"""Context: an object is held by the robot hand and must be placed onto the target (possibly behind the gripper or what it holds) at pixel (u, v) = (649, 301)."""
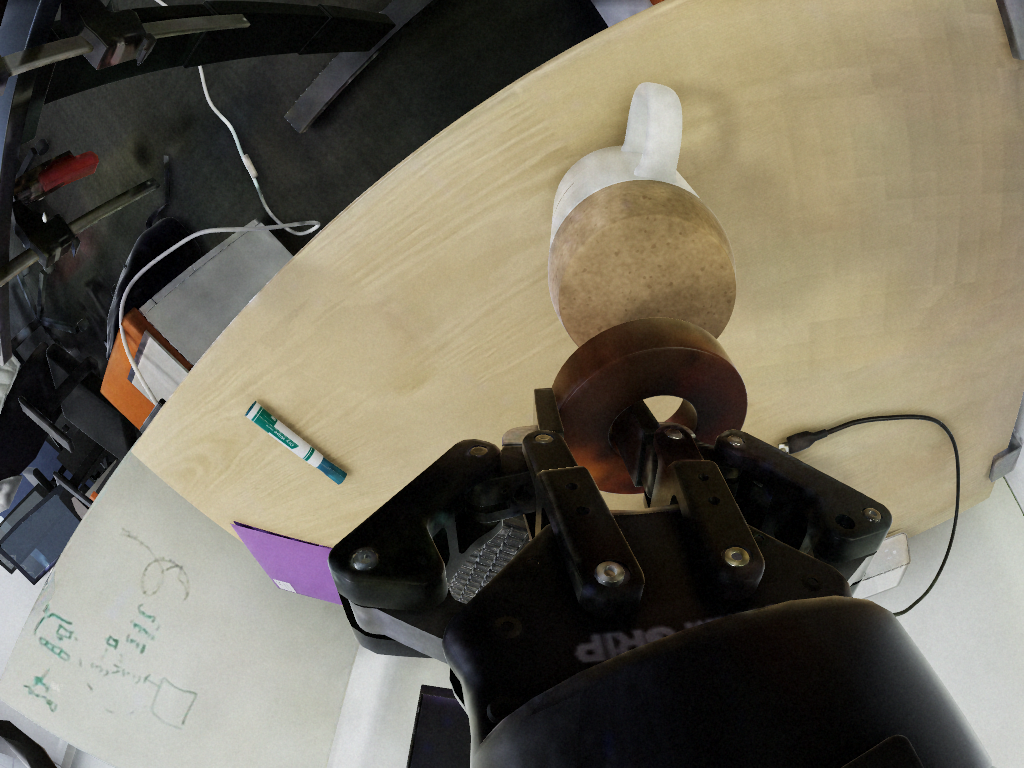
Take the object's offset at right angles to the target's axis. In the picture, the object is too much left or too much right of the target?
Too much left

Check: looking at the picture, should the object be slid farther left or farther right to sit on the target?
Farther right

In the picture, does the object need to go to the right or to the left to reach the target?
It needs to go to the right.

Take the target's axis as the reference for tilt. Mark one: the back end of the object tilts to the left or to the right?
right

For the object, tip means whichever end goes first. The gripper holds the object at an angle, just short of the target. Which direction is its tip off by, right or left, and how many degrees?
Left, 8 degrees

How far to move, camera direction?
26 mm toward the camera.

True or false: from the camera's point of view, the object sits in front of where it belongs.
False

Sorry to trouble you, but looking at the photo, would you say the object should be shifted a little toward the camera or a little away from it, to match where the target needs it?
toward
